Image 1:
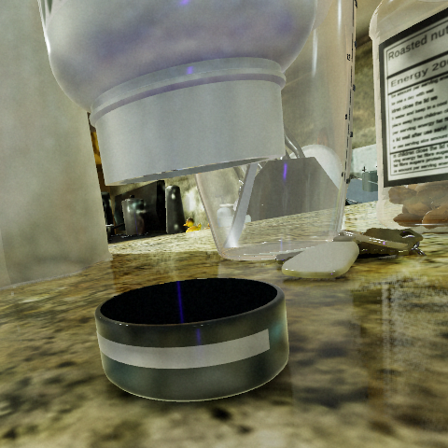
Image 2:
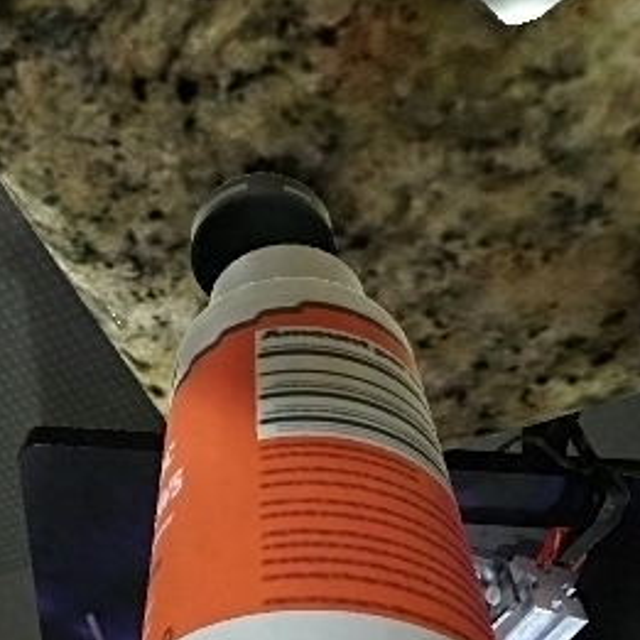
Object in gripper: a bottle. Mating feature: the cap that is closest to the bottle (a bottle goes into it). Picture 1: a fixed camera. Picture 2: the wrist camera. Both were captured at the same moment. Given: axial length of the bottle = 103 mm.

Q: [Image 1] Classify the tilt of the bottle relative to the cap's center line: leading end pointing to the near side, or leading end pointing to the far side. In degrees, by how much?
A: far side, 3 deg
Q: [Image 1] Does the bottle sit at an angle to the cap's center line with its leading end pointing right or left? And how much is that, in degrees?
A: right, 1 deg
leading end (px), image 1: (191, 171)
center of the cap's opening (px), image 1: (185, 296)
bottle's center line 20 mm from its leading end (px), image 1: (178, 70)
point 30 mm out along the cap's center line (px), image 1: (168, 154)
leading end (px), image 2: (286, 308)
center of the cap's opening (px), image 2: (262, 258)
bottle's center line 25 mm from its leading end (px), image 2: (292, 382)
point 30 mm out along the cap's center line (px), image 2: (268, 325)
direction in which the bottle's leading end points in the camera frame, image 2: [0.08, -0.52, 0.85]
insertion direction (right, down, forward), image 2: [0.07, -0.48, 0.87]
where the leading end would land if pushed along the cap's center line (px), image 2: (279, 251)
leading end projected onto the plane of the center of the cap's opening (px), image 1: (204, 292)
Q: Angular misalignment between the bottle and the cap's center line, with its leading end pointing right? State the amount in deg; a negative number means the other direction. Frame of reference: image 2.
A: 1
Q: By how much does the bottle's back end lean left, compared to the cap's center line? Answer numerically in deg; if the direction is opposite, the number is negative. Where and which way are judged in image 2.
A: 1
